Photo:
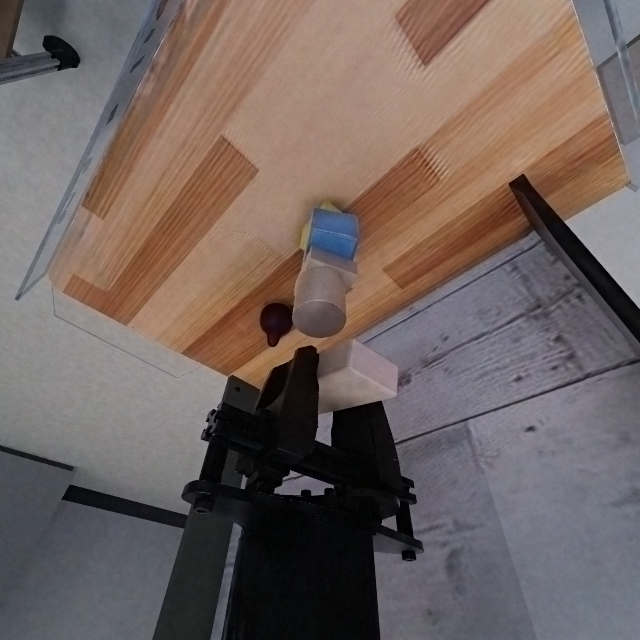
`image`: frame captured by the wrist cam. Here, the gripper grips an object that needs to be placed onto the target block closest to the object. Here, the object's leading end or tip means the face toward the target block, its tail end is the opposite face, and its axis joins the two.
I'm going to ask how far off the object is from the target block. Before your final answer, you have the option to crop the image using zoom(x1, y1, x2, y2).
zoom(220, 240, 430, 450)
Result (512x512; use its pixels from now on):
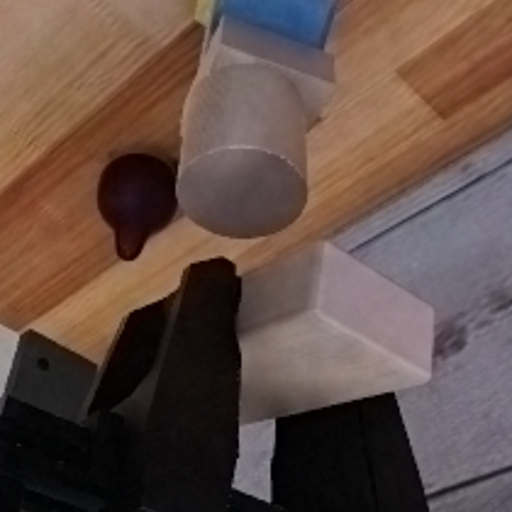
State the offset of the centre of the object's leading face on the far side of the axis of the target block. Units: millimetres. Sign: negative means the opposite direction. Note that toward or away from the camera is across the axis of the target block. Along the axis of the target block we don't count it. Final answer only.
6
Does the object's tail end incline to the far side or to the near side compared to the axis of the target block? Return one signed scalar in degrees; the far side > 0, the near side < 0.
11
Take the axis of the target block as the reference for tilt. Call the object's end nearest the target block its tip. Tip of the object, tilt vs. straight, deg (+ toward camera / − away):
11°
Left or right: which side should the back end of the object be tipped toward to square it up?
Right
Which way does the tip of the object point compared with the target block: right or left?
Right
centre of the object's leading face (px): (269, 313)
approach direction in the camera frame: [0.04, -0.70, 0.71]
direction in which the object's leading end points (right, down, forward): [0.18, -0.81, 0.56]
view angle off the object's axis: 64°
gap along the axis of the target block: 27 mm
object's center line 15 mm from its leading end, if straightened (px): (268, 377)
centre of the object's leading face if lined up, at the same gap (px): (236, 294)
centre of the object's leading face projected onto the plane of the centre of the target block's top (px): (271, 214)
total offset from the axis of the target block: 9 mm
